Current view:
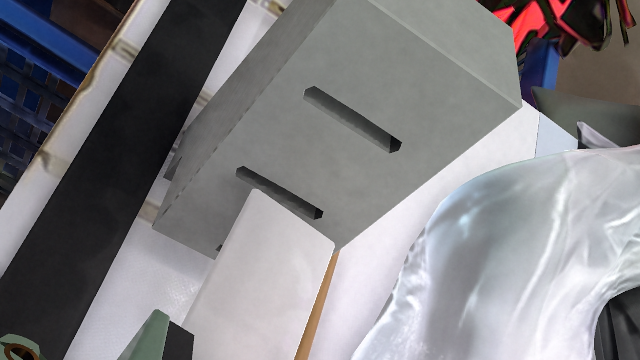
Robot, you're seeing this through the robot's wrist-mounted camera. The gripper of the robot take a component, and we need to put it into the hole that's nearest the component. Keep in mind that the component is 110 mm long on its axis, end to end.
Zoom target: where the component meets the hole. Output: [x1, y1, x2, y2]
[190, 50, 500, 360]
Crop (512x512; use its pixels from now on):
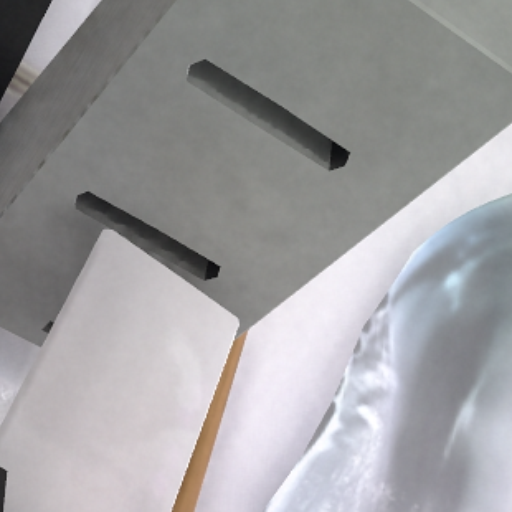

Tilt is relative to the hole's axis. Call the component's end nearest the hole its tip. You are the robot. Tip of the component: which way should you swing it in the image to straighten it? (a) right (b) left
b

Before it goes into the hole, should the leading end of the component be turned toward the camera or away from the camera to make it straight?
away

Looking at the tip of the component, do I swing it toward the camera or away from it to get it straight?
Away

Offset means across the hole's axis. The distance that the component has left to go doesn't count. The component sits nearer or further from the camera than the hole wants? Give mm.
Nearer, 5.2 mm.
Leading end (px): (172, 277)
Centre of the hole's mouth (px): (148, 237)
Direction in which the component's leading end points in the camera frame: [0.29, -0.68, 0.67]
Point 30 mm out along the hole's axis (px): (120, 344)
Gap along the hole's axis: 14.1 mm
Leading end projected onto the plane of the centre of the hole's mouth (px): (183, 229)
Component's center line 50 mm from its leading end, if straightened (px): (124, 490)
